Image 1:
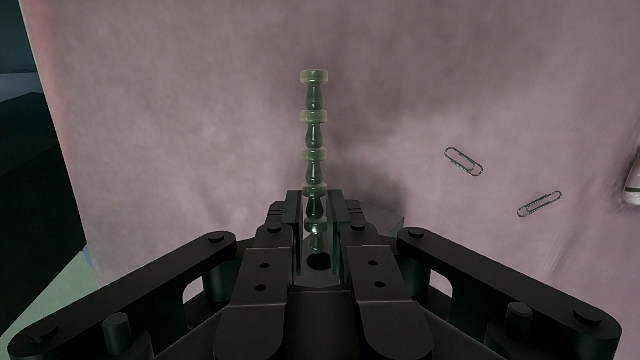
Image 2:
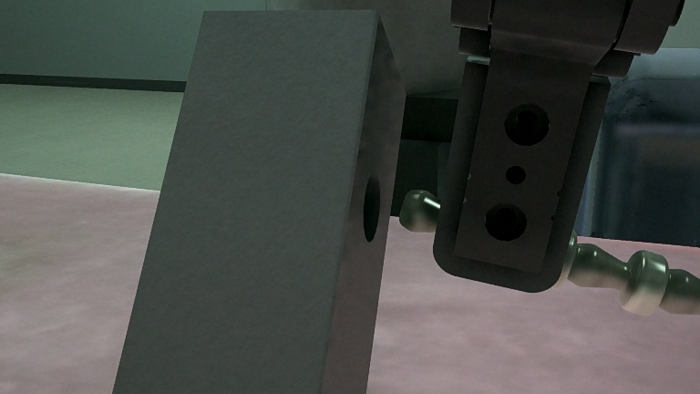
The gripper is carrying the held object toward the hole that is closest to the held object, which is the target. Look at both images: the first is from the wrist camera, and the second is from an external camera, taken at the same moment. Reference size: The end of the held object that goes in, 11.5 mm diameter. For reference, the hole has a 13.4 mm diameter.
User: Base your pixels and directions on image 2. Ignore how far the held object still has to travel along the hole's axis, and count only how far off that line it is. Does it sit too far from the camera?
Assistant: Yes.
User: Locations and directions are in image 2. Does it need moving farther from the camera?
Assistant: No.
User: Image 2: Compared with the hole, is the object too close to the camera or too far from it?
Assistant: Too far
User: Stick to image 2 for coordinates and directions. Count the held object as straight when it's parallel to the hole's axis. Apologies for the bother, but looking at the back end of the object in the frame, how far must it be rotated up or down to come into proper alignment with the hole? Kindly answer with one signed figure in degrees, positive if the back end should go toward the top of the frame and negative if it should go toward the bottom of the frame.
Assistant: +13°
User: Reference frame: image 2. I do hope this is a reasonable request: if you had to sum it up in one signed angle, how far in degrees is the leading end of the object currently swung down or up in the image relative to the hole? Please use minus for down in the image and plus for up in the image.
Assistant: +13°
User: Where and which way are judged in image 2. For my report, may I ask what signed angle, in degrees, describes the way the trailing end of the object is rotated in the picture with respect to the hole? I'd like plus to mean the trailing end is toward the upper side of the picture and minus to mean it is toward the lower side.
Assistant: -13°
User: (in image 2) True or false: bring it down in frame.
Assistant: True
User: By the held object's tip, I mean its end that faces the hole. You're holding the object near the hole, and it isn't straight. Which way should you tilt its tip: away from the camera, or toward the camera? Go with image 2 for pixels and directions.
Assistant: away
